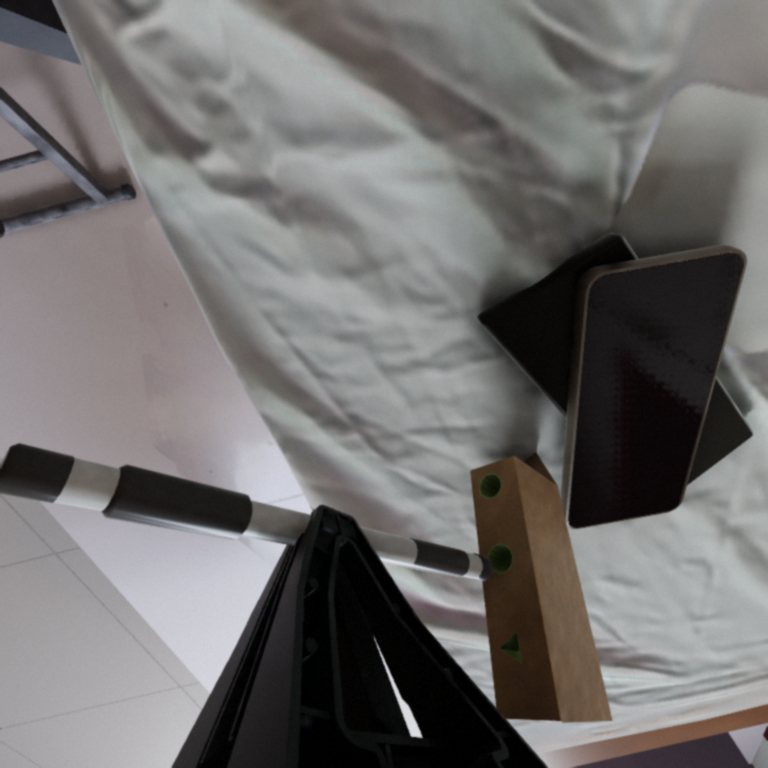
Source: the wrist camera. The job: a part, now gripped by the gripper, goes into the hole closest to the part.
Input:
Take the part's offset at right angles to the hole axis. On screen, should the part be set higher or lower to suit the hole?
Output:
higher
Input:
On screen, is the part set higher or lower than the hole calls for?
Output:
lower
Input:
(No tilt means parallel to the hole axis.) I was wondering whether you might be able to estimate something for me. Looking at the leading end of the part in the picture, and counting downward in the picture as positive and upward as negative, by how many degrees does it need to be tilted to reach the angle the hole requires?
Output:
+4°
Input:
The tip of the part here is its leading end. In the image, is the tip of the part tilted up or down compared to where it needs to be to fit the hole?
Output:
up
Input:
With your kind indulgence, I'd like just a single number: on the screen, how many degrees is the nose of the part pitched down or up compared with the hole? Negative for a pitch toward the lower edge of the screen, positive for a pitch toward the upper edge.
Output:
+4°
